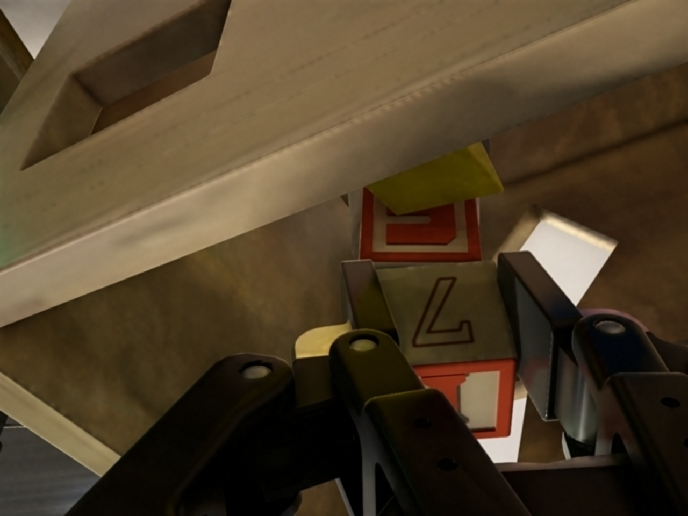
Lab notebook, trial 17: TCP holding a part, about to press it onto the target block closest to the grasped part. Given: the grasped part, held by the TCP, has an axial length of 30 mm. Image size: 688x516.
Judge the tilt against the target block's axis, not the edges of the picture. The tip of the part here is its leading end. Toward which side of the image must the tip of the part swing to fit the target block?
Right
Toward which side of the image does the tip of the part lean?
Left
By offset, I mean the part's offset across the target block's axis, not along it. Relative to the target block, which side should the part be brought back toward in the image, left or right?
Left
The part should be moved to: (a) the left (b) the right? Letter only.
a
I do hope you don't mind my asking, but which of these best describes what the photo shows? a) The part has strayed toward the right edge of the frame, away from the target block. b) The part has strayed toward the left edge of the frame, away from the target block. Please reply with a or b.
a
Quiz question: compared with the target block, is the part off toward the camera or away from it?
Toward it
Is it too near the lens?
Yes
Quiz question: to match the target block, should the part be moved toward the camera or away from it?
Away from it
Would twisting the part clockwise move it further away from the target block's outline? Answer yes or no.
No
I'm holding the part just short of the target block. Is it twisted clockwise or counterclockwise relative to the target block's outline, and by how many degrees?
Counterclockwise, 3 degrees.
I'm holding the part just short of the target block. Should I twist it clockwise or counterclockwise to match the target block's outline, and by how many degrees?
Clockwise, 3 degrees.
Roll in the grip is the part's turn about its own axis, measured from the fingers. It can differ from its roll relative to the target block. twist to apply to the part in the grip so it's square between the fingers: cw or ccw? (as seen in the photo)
cw
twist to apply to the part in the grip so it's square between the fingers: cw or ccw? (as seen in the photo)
cw
